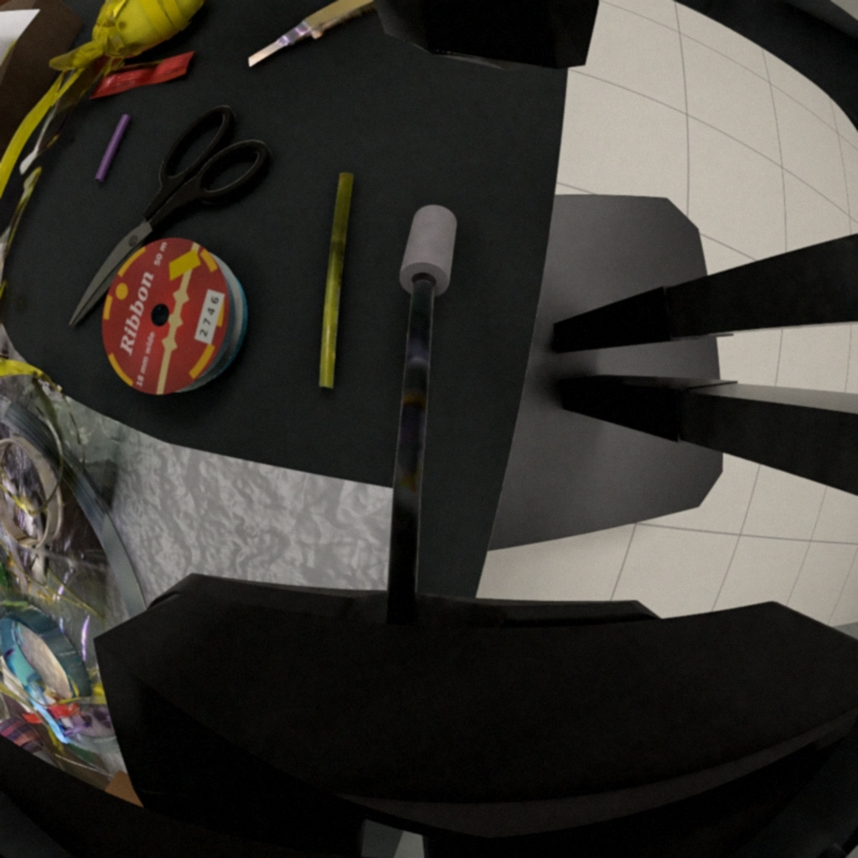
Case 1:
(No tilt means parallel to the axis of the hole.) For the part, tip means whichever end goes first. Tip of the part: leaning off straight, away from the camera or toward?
Toward

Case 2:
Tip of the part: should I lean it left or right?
Right.

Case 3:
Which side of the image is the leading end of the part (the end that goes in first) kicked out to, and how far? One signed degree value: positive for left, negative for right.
4°
